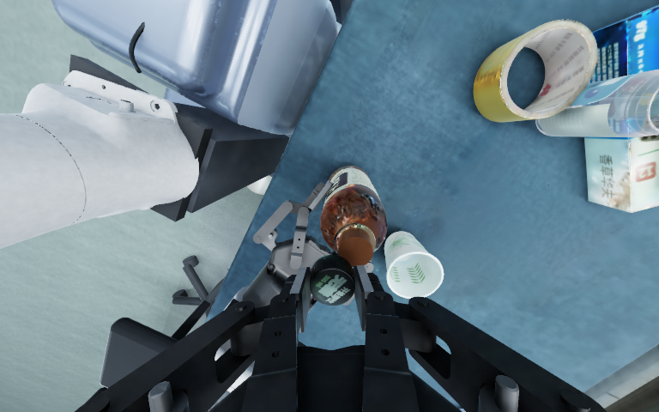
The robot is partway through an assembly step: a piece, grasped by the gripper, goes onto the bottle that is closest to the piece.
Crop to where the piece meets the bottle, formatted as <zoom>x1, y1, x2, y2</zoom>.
<zoom>290, 210, 410, 330</zoom>
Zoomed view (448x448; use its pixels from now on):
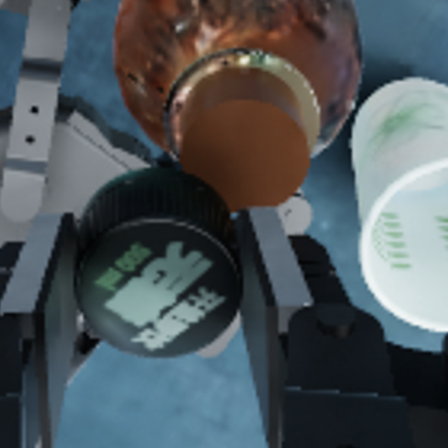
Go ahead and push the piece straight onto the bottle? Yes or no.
No. Tilt the piece's back end 5 degrees to the left, pivoting on its leading end. Move the piece 16 mm to the right and 15 mm toward the viewer. Then push it straight on.
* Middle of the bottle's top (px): (244, 158)
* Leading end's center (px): (156, 236)
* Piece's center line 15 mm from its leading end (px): (156, 287)
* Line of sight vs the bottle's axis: 30 degrees
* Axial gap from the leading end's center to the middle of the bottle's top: 6 mm
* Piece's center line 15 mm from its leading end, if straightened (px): (149, 288)
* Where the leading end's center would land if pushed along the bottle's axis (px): (159, 218)
